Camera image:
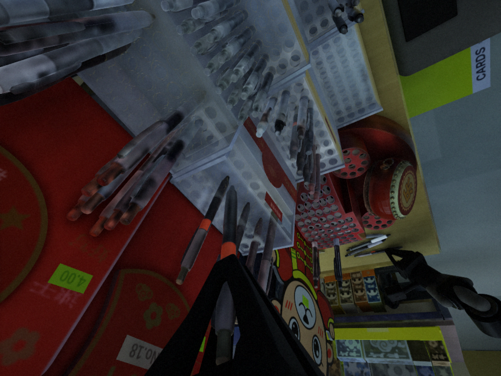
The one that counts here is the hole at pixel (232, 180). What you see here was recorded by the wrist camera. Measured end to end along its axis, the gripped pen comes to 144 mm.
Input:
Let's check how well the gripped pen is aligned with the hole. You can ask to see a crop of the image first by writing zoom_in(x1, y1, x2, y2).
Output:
zoom_in(200, 130, 300, 230)
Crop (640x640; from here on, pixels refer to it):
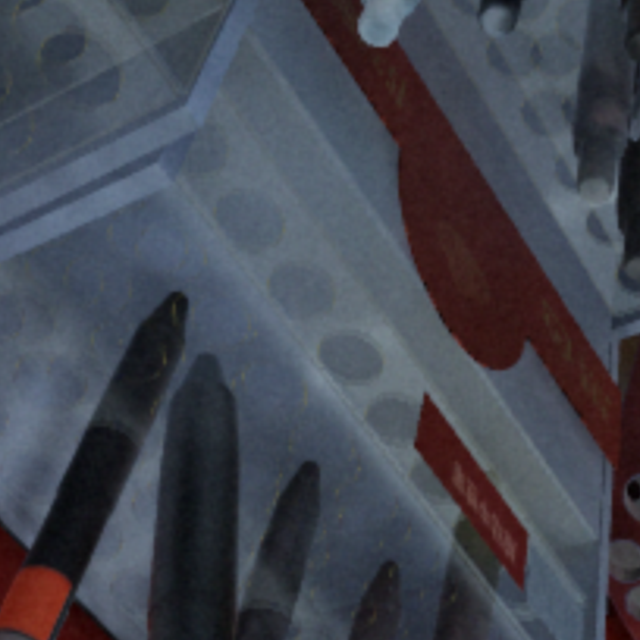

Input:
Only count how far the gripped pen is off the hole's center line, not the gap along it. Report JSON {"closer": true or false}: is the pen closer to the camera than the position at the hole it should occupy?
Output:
{"closer": true}

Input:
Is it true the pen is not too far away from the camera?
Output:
Yes

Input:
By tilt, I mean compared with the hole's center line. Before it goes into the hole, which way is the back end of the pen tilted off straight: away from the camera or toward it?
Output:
The back end is tilted 11° toward the camera.

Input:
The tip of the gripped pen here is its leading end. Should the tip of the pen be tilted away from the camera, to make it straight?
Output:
No

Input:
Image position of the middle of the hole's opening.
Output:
(209, 322)

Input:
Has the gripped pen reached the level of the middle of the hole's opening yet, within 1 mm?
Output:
No

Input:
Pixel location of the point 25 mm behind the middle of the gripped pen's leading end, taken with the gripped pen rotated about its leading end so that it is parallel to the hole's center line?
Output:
(165, 476)

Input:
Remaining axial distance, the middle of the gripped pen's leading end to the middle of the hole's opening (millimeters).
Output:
15.5 mm

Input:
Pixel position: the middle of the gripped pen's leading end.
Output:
(206, 359)

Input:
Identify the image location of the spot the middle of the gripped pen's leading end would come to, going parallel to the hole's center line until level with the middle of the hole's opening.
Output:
(228, 296)

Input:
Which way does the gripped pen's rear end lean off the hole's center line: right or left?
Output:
Right

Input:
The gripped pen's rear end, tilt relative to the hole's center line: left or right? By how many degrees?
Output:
9° right
